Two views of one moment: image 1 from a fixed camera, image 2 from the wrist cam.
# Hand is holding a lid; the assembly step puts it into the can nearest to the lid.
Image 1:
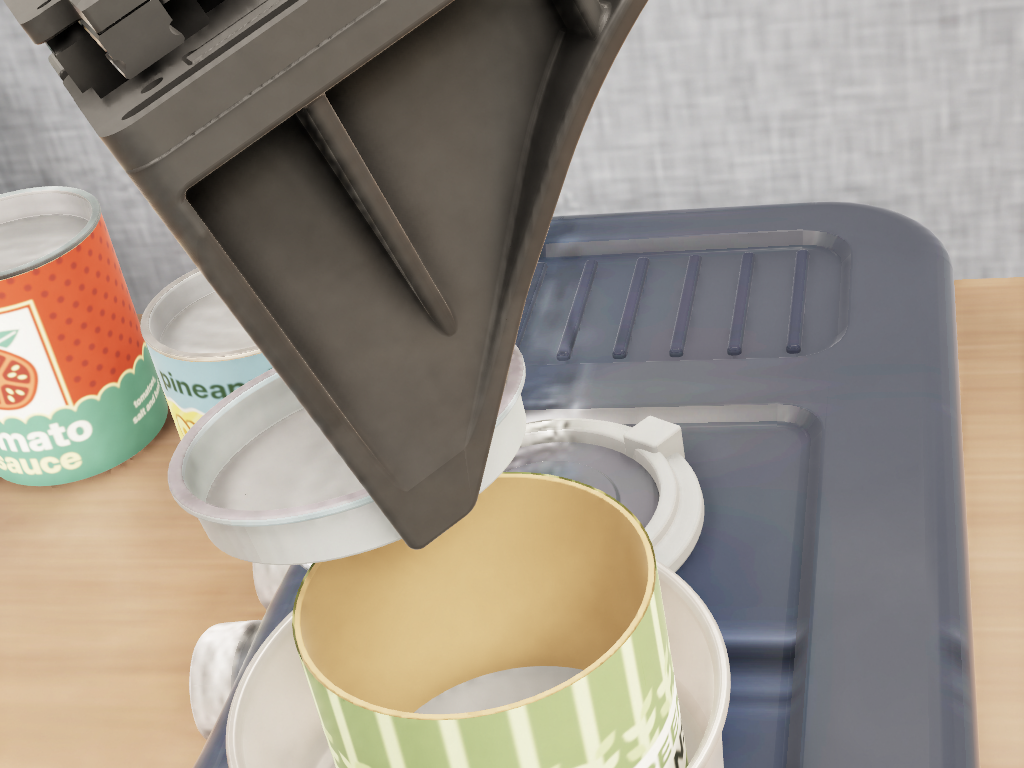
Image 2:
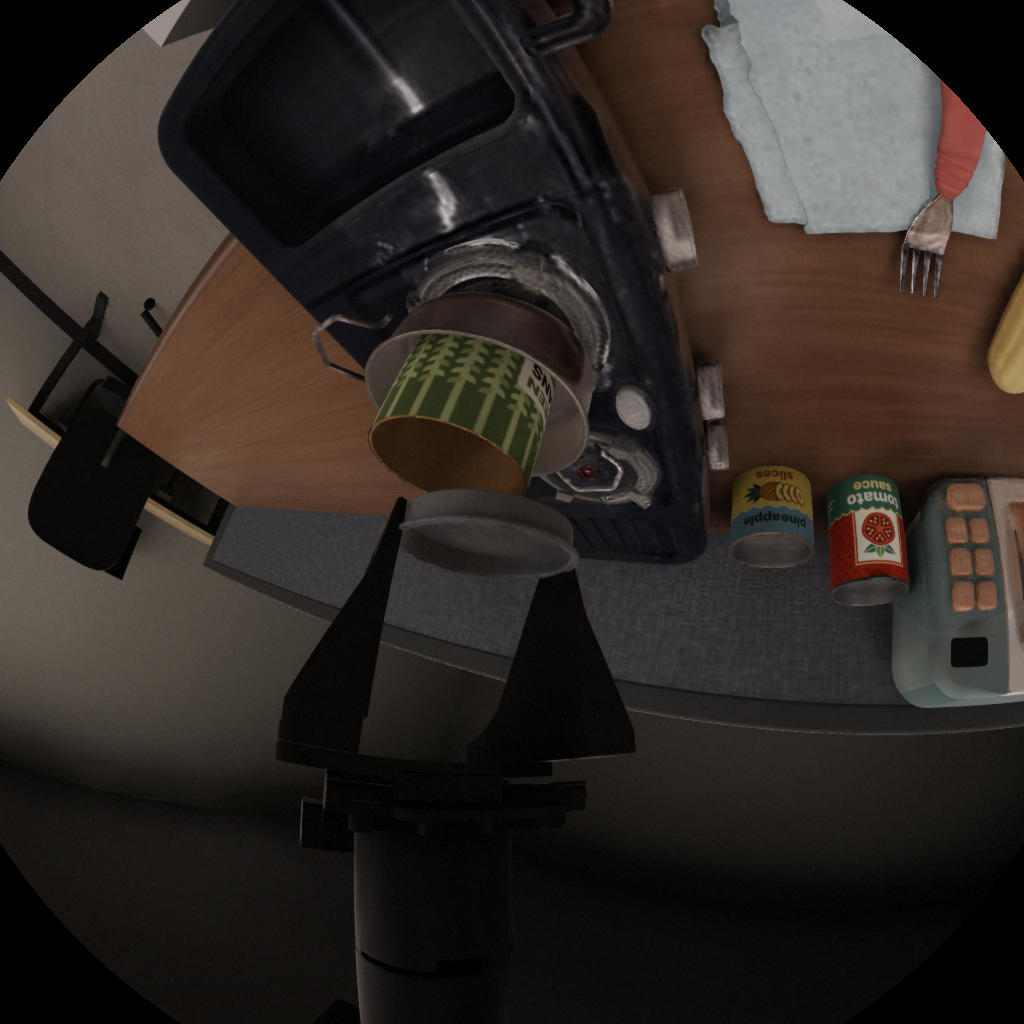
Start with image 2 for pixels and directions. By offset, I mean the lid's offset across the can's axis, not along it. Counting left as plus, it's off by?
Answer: -21.4 mm
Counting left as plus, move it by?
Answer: 21.4 mm
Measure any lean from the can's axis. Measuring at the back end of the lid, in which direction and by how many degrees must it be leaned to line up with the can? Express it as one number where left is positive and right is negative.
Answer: +9°
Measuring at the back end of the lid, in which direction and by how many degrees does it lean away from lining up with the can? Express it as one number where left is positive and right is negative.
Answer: -9°
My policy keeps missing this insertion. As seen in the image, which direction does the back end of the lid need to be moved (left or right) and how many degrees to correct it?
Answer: Left, 9 degrees
